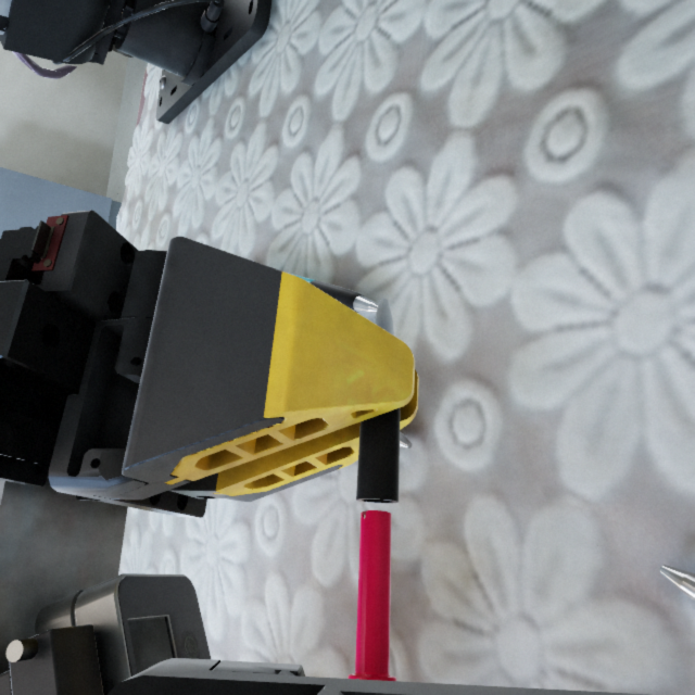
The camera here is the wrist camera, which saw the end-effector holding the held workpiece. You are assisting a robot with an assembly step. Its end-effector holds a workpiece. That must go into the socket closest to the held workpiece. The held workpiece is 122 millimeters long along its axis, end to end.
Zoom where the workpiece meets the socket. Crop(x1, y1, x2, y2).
crop(290, 440, 470, 620)
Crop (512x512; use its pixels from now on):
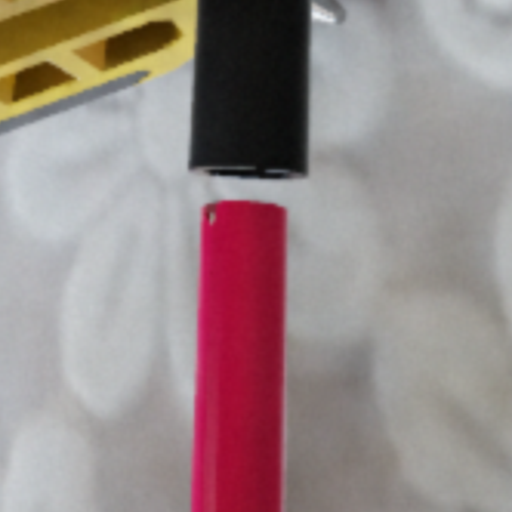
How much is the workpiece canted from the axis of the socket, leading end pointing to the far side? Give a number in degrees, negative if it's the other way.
7
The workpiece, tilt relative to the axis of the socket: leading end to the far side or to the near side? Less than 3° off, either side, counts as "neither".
far side
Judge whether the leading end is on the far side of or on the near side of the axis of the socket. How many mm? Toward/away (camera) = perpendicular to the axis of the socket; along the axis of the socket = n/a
Unclear from this view: somewhere between 10.0 mm to the near side and 2.0 mm to the far side. A closer look or another angle would help.
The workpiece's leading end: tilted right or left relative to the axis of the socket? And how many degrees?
1° left
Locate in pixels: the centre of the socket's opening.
(248, 174)
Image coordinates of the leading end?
(244, 209)
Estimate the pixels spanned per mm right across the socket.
11.4
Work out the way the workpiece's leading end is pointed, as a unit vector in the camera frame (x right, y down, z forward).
[0.05, -0.89, 0.46]
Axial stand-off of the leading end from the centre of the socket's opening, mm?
3.1 mm
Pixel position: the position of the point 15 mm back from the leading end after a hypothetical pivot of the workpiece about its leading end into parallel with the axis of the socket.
(238, 394)
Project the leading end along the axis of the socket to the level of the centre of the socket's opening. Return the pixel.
(246, 173)
